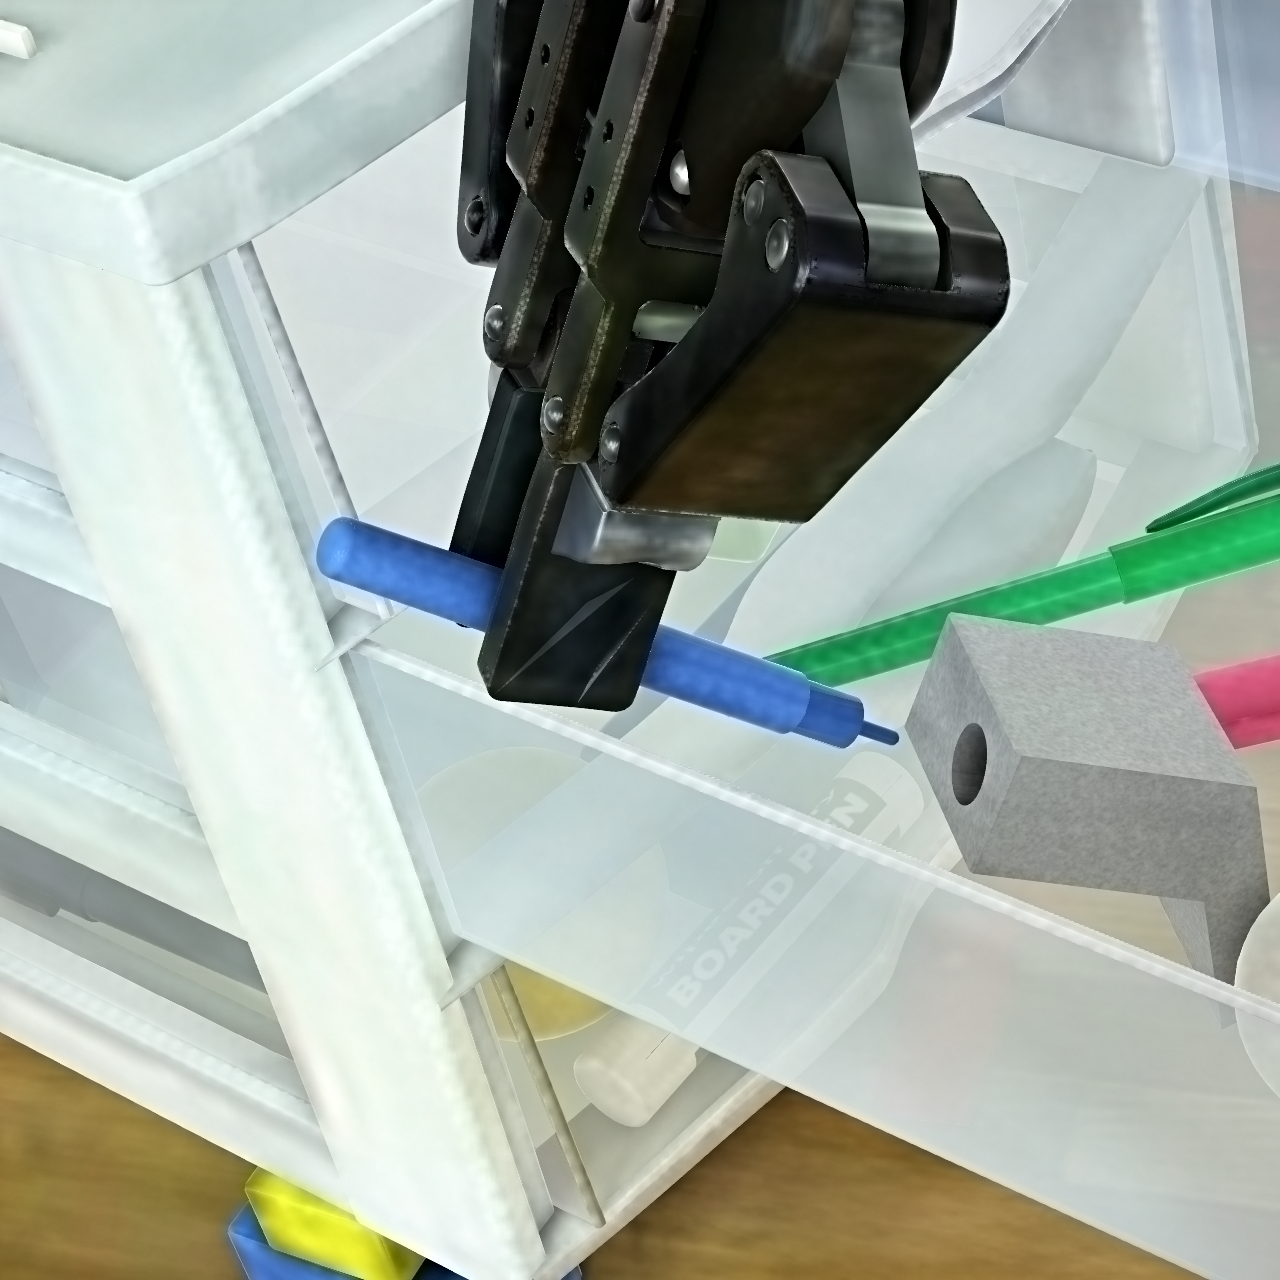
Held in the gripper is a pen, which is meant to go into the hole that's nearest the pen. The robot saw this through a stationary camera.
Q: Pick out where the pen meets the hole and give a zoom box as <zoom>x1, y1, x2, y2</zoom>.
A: <zoom>640, 570, 1040, 970</zoom>
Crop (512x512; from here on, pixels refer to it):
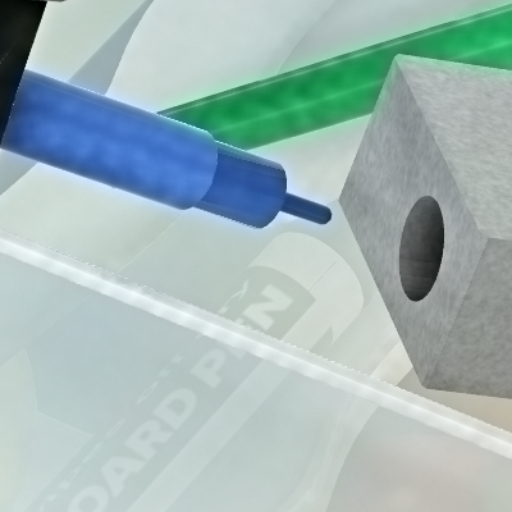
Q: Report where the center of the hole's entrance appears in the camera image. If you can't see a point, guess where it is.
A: [421, 248]
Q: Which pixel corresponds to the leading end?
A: [329, 217]
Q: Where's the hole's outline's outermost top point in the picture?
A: [428, 195]
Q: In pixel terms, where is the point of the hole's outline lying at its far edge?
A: [399, 245]
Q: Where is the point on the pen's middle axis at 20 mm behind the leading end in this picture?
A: [193, 170]
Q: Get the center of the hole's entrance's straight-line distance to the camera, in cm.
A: 52.6 cm
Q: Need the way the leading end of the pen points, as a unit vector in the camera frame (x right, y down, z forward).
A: [0.82, 0.28, 0.51]
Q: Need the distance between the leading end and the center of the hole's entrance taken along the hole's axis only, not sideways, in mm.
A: 12.9
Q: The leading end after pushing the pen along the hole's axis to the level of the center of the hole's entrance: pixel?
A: [430, 231]
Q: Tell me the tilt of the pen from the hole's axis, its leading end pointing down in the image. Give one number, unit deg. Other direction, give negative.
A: 9
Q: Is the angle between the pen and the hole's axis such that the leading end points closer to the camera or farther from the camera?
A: Farther
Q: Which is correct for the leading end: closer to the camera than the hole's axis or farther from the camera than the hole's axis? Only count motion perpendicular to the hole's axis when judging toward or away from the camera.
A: Closer
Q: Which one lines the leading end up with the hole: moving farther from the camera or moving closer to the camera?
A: Farther
